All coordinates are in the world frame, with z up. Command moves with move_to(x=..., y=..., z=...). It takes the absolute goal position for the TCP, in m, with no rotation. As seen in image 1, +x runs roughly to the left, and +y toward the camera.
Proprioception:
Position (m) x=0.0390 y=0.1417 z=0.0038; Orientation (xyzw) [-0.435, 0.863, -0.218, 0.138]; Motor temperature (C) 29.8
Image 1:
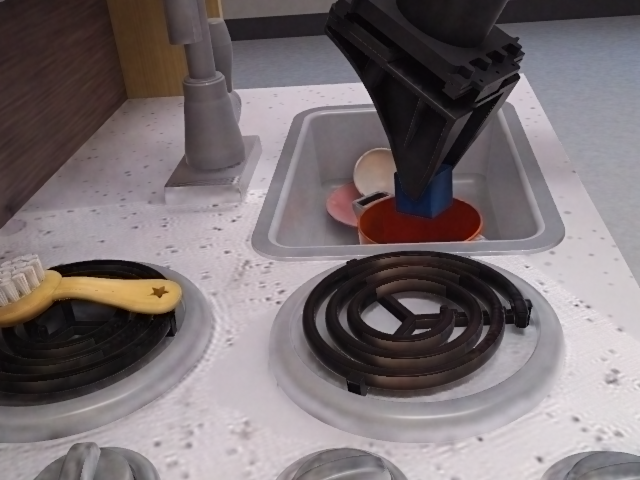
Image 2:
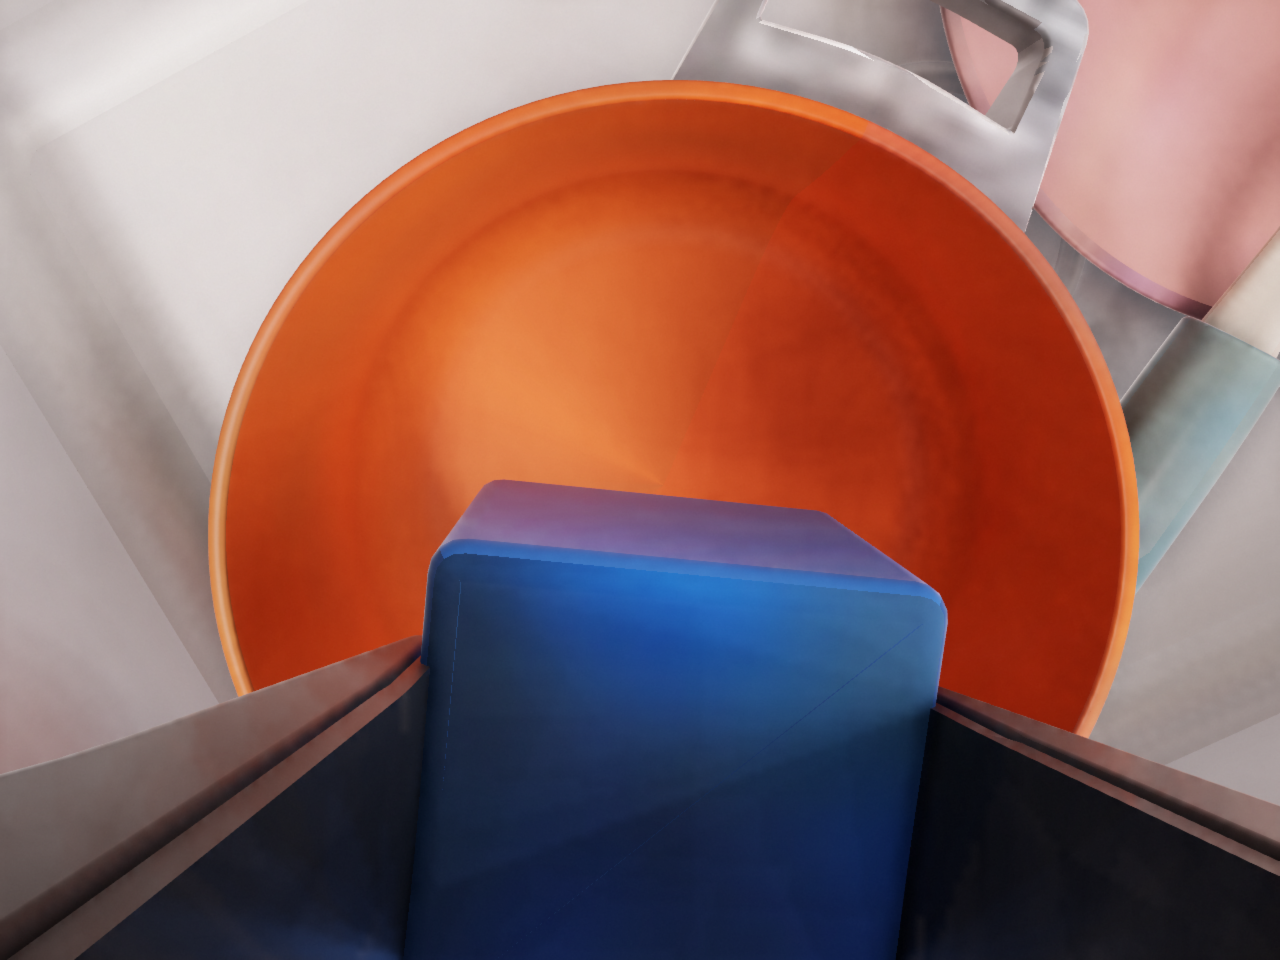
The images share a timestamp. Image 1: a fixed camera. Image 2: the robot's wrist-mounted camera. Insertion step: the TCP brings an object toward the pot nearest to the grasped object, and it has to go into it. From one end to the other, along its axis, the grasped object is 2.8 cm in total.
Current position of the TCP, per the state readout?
x=0.0390 y=0.1417 z=0.0038
